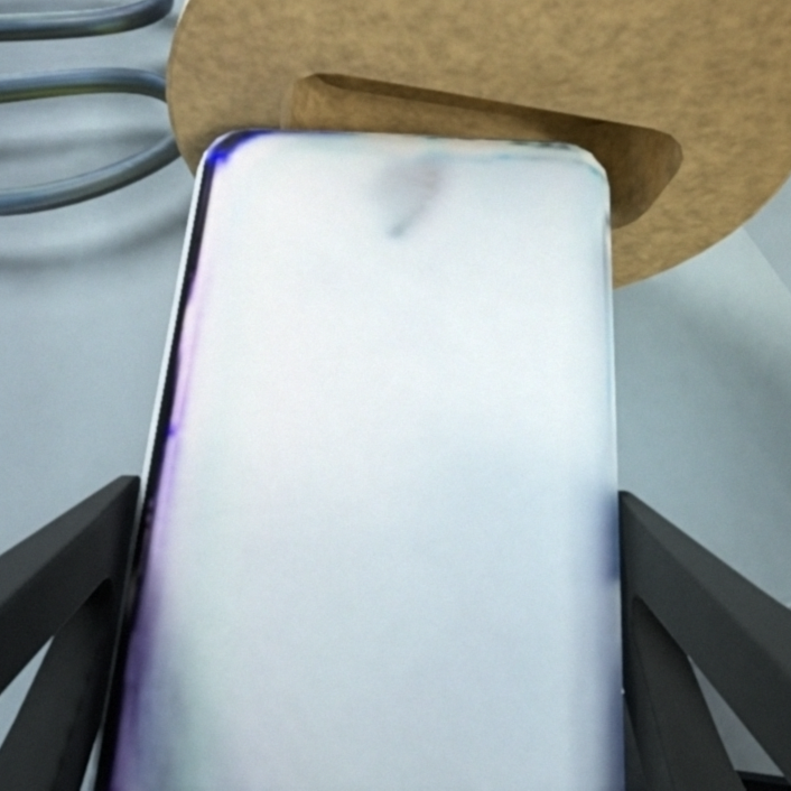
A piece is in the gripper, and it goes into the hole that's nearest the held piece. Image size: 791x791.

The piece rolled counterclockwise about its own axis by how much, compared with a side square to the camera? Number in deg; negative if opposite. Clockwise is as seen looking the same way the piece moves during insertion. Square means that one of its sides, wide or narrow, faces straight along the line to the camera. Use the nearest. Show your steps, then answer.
Across its leading end, its midline runs from [240, 149] to [575, 161]
Square to the camera, that would run from [238, 143] to [572, 167]
So it's rolled about 4° counterclockwise
So: 4
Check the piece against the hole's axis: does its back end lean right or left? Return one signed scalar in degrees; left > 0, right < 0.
0
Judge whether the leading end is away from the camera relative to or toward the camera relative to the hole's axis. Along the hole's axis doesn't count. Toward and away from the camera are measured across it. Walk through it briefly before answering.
Leading end at [404, 155], hole at [474, 161]
Gap along the axis ≈ 2.3 mm
Pushed straight in, it lands at [405, 145]
Its miss has a component of 12.7 px toward the camera
Scale that way ≈ 3.46 px/mm
Offset = 12.7 / 3.46 = 3.7 mm
So: Toward
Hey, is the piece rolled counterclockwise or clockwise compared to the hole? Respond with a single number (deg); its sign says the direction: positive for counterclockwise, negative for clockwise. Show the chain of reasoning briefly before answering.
Across its leading end, its midline runs from [240, 149] to [575, 161]
Matched to the hole, that would run from [235, 134] to [566, 175]
So it's rolled about 11° counterclockwise
So: 11
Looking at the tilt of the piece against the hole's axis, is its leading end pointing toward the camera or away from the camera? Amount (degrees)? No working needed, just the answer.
Toward, 13°
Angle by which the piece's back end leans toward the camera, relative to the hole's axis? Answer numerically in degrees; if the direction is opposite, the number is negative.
-13
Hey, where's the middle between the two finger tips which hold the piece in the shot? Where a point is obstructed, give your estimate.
[373, 513]
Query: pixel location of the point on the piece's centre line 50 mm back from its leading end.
[383, 425]
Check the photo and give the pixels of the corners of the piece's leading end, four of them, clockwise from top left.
[225, 121], [587, 133], [565, 186], [253, 173]
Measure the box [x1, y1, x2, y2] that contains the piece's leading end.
[225, 121, 587, 186]
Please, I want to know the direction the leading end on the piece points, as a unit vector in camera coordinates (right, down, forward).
[0.08, -0.94, 0.33]
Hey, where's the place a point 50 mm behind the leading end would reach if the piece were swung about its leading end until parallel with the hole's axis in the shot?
[381, 407]
